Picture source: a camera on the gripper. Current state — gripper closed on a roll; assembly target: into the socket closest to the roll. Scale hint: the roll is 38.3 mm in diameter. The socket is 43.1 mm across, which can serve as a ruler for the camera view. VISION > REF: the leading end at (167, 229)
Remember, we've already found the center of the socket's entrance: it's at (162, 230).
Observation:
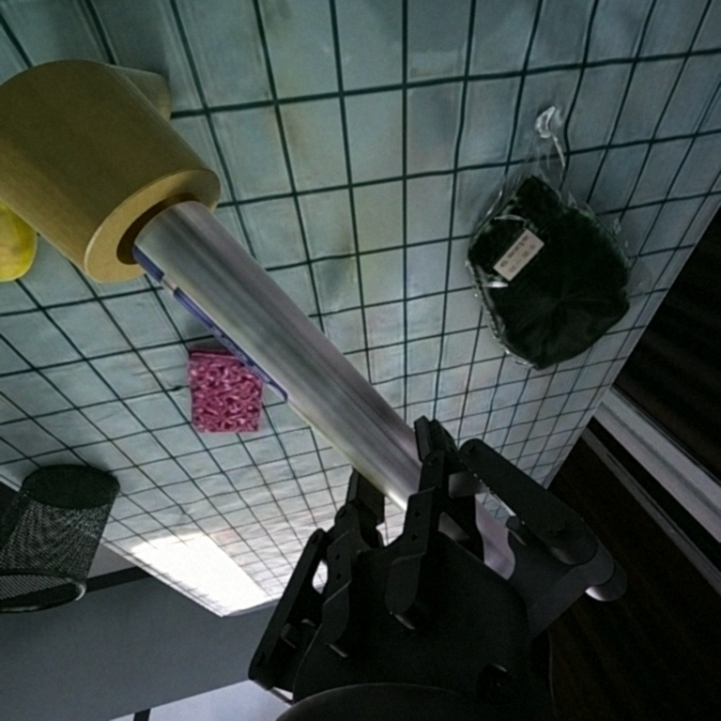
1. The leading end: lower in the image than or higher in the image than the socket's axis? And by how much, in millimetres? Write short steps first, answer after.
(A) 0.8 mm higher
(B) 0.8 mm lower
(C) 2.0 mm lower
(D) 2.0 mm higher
Leading end at (167, 229), socket at (162, 230)
Gap along the axis ≈ 0.8 mm
Pushed straight in, it lands at (165, 227)
Its miss has a component of 4.7 px up in the image
Scale that way ≈ 2.33 px/mm
Offset = 4.7 / 2.33 = 2.0 mm
Answer: D

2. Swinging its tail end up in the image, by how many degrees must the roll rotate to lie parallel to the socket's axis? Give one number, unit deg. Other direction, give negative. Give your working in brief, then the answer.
Leading end at (167, 229)
50 mm back along its center line: (252, 314)
If it were straight, that would be at (253, 313)
The difference has a component of 1.4 px down in the image
At about 2.11 px/mm, that's 1.4 / 2.11 = 0.7 mm
Its tail end leans asin(0.7 / 50) = 1° that way, so its leading end points up in the image
Answer: 1

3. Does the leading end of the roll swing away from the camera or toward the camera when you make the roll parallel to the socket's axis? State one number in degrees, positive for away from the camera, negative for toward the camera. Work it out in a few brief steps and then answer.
If it were straight, the roll would be seen about 69° from end-on
It's seen about 69° from end-on
Its tail end leans 69 - 69 = 0°
Answer: 0

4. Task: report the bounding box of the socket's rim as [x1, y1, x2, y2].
[116, 192, 201, 264]

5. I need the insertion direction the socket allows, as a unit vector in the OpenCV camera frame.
[-0.66, -0.70, -0.26]

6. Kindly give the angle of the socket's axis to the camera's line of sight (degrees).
69°

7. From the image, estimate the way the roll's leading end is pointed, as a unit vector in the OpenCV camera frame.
[-0.65, -0.71, -0.26]
